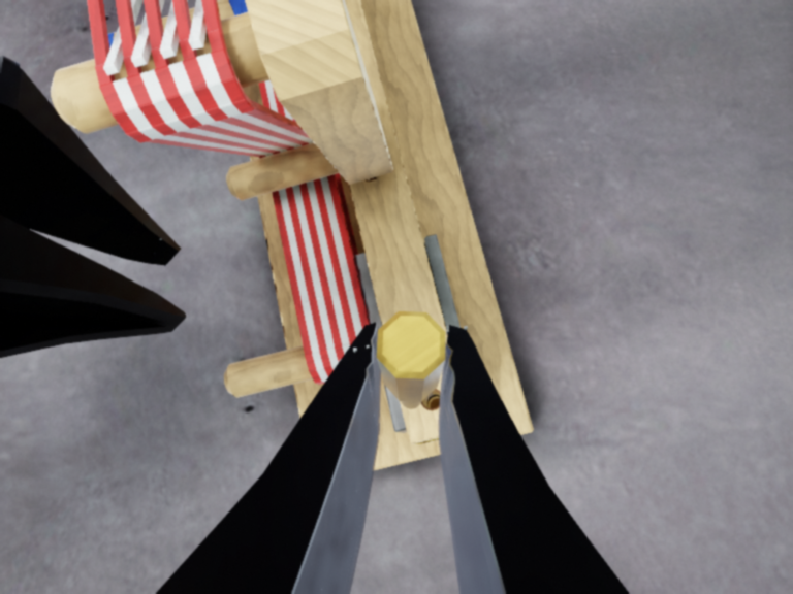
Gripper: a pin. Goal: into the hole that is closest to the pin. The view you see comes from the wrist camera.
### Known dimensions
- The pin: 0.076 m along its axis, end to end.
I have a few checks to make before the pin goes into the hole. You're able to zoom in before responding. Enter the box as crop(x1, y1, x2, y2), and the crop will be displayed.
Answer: crop(370, 340, 480, 450)
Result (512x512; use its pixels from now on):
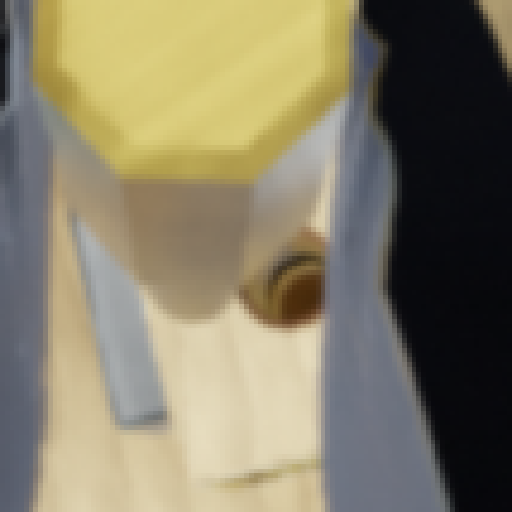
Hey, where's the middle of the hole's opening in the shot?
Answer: (286, 274)
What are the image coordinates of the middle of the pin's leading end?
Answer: (193, 275)
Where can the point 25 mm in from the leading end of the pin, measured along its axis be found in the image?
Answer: (193, 216)
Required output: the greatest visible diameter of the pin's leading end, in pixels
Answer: 99
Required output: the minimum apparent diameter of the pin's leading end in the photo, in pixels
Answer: 97
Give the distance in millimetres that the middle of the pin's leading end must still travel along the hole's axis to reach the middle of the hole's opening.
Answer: Can't tell exactly from nearly end-on: roughly 28 to 51 mm. A side view would help.
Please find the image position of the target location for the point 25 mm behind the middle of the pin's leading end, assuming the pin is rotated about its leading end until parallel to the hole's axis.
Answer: (149, 242)
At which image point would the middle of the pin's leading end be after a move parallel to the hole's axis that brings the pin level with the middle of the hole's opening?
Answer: (240, 310)
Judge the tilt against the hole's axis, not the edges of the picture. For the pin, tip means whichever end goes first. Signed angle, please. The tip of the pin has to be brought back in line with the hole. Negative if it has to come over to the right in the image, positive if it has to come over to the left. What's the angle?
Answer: -5°
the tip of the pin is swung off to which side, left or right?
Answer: left
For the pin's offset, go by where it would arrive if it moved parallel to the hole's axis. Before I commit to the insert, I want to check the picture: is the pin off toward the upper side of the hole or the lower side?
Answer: It's off toward the lower side in the picture.
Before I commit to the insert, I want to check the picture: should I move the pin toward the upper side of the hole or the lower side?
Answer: Move it toward the upper side in the picture.
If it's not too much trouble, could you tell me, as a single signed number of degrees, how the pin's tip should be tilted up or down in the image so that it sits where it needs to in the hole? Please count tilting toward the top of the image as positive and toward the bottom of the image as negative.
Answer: +3°
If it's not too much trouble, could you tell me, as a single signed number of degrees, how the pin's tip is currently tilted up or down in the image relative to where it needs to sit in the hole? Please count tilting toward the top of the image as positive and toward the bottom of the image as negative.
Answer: -3°
